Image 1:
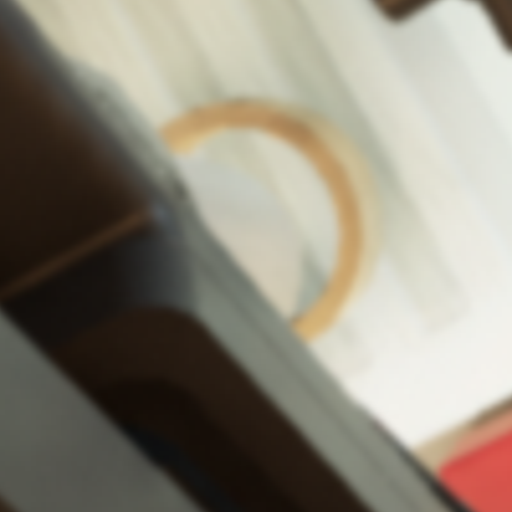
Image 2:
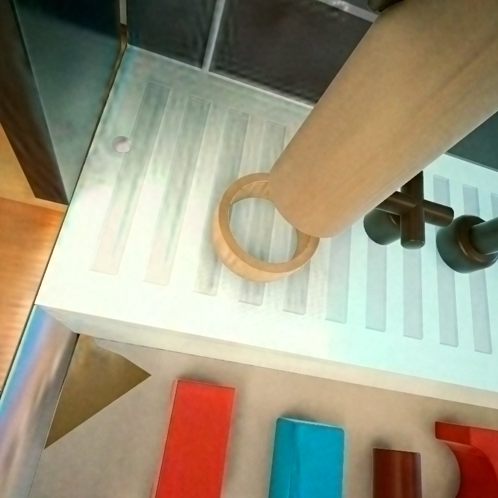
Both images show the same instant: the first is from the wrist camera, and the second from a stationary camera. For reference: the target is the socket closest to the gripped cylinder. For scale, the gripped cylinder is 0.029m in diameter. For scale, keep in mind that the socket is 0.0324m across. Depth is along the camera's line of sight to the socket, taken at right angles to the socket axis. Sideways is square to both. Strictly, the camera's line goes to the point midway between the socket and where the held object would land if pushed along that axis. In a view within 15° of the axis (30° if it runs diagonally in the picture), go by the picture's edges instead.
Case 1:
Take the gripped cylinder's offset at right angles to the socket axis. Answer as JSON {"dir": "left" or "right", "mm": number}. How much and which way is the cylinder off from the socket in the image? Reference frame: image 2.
{"dir": "right", "mm": 4.0}
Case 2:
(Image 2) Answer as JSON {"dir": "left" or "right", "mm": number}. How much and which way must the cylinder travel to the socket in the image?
{"dir": "left", "mm": 4.0}
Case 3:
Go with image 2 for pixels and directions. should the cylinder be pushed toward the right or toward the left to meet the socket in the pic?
toward the left
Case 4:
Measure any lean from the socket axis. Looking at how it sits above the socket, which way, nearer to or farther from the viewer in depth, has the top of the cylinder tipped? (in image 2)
Away from the viewer
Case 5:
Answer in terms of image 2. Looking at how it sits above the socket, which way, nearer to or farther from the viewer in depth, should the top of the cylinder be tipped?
Toward the viewer
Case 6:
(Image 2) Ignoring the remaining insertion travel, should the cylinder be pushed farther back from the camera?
Yes.
